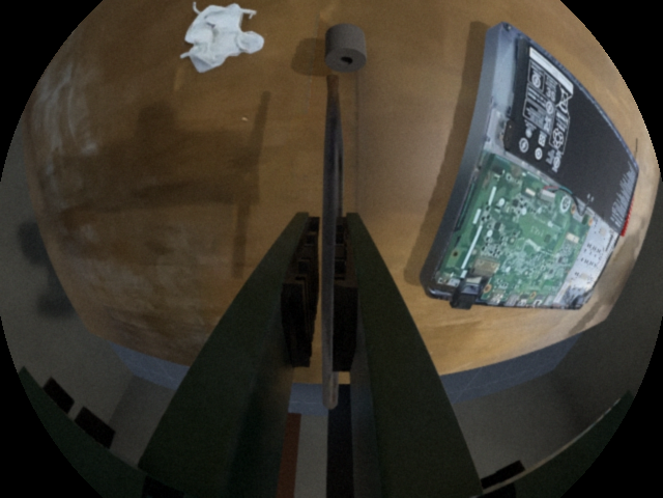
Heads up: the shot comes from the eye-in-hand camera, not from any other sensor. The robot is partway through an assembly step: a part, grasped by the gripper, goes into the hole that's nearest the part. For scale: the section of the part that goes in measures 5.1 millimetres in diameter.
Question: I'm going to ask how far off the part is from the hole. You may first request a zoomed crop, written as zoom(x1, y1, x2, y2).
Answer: zoom(280, 0, 480, 200)
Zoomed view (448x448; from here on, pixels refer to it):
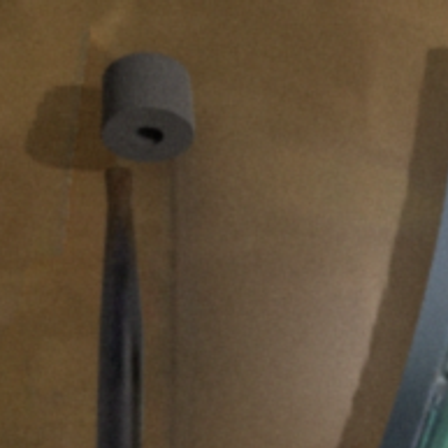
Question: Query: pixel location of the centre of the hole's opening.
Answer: [147, 136]
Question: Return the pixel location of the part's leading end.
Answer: [119, 173]
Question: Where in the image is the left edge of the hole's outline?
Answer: [131, 136]
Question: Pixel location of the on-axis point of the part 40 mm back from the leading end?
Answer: [117, 391]
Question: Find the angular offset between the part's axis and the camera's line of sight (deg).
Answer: 57°
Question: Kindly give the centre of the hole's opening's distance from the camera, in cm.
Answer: 12.8 cm
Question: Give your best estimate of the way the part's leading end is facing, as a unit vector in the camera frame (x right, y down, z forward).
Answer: [0.01, -0.99, -0.16]
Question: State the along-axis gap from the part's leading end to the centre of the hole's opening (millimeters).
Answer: 25.6 mm
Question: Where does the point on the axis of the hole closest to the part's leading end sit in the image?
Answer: [150, 225]
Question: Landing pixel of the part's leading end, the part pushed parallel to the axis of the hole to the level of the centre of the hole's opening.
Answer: [119, 80]
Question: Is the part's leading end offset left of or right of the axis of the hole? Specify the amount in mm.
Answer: Left, 5.6 mm
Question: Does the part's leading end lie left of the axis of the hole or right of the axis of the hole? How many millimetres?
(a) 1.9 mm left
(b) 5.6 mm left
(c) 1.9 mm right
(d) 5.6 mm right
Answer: b
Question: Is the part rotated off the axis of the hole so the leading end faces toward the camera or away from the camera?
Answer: Toward
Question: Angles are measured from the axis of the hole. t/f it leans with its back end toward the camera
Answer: false
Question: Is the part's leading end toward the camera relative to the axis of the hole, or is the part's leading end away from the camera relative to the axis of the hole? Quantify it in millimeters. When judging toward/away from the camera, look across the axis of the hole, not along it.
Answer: Toward, 18.5 mm
